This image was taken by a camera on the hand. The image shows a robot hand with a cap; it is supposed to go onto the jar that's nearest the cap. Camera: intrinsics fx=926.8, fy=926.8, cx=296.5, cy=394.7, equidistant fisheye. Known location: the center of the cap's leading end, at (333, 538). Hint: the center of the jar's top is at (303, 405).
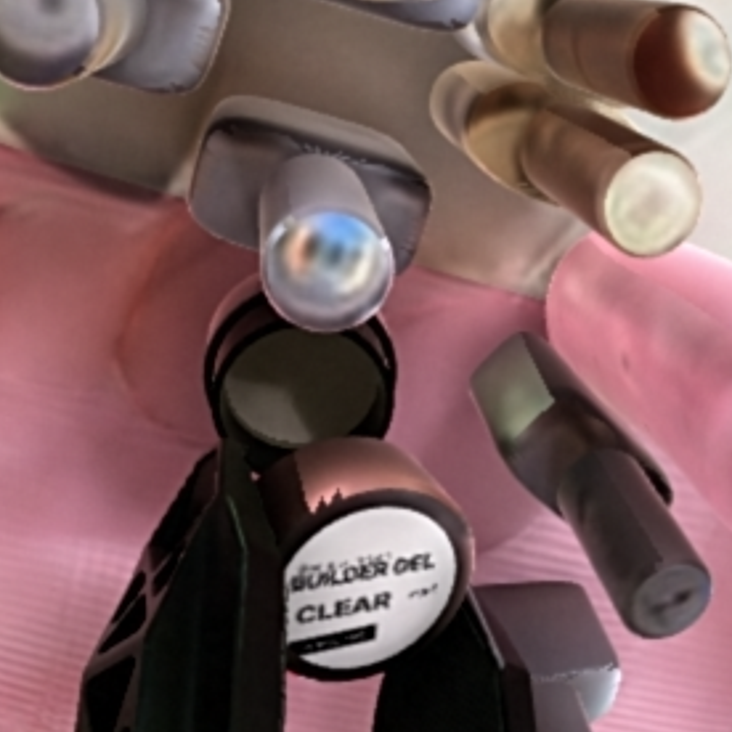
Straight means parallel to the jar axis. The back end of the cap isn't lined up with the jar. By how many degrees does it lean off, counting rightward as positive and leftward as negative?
+15.3°

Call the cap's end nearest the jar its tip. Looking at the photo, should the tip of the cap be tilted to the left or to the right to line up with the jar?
To the right.

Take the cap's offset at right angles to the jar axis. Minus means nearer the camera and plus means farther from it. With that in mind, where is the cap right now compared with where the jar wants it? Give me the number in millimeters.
+13.1 mm

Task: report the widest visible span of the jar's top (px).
185 px

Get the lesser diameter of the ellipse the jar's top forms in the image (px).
166 px

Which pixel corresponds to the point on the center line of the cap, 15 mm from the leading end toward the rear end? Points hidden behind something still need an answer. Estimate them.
(366, 590)

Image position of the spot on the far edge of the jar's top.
(313, 485)

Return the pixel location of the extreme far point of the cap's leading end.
(342, 624)

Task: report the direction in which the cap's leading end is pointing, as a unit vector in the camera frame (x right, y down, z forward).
[-0.30, -0.40, 0.87]

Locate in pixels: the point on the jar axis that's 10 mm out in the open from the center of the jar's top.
(306, 432)

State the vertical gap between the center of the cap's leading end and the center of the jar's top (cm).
2.28 cm

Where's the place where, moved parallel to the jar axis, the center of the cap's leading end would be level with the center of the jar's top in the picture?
(324, 467)

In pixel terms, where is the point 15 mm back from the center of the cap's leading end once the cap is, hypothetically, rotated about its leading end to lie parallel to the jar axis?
(340, 595)
